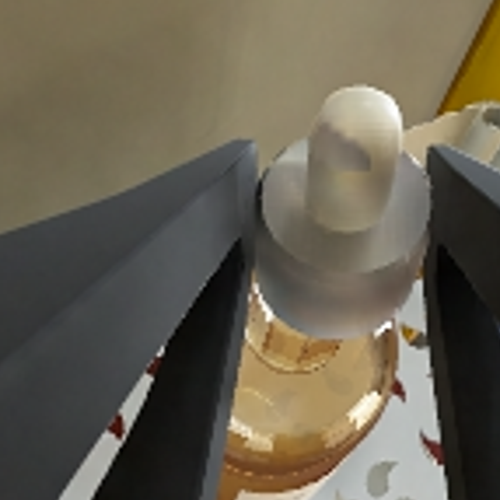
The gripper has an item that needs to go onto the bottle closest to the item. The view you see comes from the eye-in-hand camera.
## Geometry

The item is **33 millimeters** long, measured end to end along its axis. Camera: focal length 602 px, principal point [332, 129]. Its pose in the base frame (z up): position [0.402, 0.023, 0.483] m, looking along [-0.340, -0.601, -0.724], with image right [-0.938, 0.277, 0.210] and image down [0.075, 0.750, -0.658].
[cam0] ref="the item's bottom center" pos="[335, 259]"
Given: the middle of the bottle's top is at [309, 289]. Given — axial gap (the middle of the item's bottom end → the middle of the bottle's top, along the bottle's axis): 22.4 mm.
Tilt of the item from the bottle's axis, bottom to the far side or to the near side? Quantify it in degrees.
6° to the far side

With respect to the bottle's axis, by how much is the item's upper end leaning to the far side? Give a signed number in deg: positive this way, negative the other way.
-6

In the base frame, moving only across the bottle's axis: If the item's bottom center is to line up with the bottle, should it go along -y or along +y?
-y

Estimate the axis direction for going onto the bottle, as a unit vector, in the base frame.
[0.00, 0.00, -1.00]

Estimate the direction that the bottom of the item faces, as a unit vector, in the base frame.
[-0.20, 0.01, -0.98]

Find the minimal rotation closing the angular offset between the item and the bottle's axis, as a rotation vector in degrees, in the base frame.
[-1, -12, 0]

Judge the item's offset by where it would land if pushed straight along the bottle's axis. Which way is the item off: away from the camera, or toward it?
toward

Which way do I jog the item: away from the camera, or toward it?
away

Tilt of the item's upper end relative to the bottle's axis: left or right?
Left

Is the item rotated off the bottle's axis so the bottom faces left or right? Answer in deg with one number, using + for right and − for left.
10

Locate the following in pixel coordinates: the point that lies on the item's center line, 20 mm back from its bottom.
[338, 183]

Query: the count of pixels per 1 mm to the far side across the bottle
4.9

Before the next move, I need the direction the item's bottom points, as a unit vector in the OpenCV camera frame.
[-0.02, 0.64, 0.77]

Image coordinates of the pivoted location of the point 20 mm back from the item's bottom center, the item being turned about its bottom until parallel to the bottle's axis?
[369, 180]

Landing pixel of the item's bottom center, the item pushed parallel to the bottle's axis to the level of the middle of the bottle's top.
[308, 322]

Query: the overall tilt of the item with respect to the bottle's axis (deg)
12
